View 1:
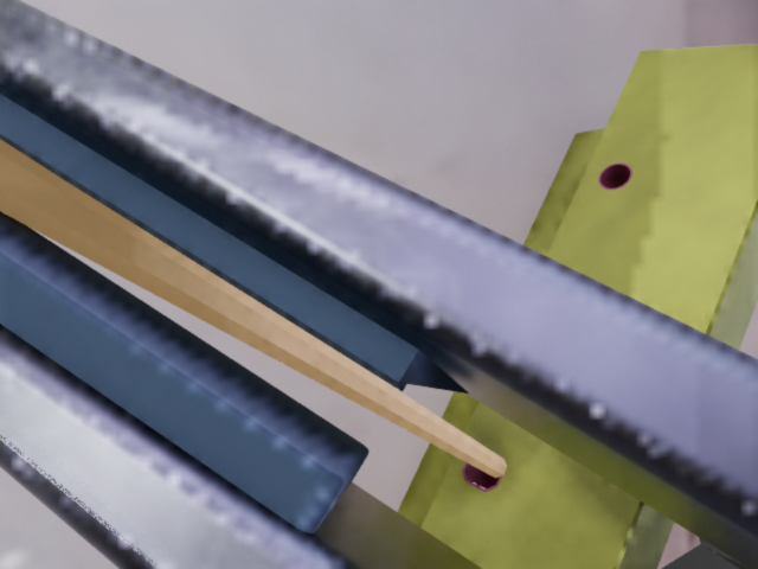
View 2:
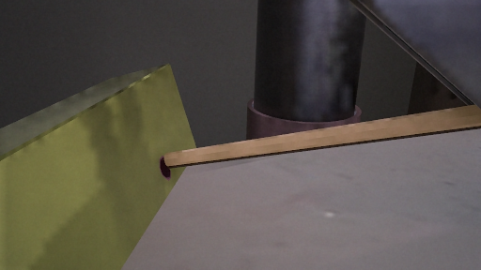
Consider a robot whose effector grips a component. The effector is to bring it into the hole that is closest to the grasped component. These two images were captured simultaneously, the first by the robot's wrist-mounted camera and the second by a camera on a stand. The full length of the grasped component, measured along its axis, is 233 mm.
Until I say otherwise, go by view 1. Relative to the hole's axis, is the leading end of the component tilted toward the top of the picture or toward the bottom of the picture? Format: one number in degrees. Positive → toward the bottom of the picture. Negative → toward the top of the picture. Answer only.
1
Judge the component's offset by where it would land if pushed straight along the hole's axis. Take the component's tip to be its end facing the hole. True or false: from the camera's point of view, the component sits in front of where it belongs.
True
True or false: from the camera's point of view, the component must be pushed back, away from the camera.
True
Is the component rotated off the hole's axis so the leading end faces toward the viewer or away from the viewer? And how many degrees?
Toward, 3°
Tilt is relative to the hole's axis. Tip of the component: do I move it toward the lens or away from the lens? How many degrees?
Away from the lens, 3°
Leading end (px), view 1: [495, 466]
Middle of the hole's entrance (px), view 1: [483, 470]
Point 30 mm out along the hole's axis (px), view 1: [412, 434]
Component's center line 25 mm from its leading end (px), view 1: [433, 430]
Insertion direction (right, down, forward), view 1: [0.55, 0.44, 0.71]
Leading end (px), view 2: [166, 161]
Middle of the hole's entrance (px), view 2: [165, 168]
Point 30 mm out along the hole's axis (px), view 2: [248, 152]
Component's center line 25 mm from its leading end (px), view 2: [237, 151]
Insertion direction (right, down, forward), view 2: [-0.96, 0.20, 0.21]
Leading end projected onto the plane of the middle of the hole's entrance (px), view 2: [160, 162]
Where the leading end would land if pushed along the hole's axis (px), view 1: [499, 468]
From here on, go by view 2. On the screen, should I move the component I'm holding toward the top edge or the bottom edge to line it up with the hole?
bottom
